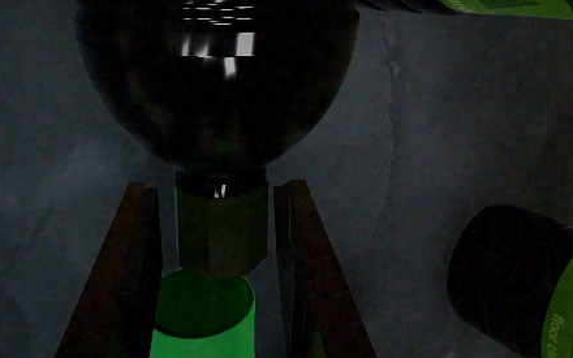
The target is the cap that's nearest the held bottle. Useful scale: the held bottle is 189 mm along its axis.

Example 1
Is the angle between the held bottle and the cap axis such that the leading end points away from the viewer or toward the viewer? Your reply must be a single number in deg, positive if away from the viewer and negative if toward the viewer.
0

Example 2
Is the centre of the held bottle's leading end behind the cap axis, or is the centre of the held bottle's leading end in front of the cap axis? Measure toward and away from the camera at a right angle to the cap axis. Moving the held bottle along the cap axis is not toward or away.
behind

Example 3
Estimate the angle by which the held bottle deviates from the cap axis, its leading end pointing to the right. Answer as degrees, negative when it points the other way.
-2
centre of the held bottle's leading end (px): [220, 251]
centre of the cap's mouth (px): [198, 298]
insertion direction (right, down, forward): [0.04, 0.96, 0.27]
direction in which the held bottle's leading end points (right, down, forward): [0.00, 0.97, 0.26]
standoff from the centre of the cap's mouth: 10.9 mm
